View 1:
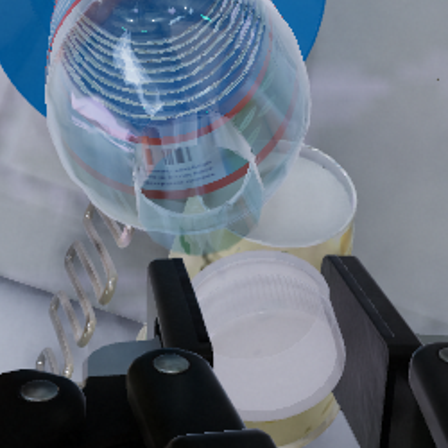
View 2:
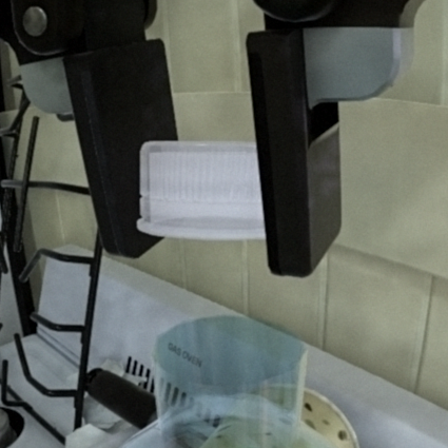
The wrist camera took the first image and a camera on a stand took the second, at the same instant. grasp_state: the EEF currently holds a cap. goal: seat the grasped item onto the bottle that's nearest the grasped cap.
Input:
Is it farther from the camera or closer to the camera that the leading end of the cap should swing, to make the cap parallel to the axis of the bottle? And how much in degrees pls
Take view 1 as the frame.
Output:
5.4° farther

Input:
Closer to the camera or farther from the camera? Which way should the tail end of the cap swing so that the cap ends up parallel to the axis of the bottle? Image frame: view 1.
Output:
closer

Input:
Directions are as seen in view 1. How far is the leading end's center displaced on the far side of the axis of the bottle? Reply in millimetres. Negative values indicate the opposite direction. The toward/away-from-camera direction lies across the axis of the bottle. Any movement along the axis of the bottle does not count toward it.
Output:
+16

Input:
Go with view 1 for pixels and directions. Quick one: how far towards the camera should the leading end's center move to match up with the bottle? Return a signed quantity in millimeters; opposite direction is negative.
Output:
+16

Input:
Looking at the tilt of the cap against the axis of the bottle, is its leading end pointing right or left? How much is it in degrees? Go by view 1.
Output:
1.5° right
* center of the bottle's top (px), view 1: (200, 202)
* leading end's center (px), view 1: (253, 311)
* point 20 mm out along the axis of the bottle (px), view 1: (215, 258)
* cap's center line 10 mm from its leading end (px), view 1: (263, 349)
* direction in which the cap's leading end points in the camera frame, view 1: [-0.03, -0.53, 0.85]
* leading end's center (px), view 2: (218, 225)
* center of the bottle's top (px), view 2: (228, 345)
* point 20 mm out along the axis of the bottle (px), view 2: (225, 221)
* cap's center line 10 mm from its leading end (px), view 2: (219, 169)
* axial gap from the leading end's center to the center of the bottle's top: 15 mm
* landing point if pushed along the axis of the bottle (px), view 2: (221, 304)
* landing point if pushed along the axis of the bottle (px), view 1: (240, 266)

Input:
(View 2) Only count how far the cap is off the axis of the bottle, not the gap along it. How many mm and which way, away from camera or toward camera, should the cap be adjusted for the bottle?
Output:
17 mm toward the camera.

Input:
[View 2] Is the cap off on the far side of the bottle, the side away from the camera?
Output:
Yes
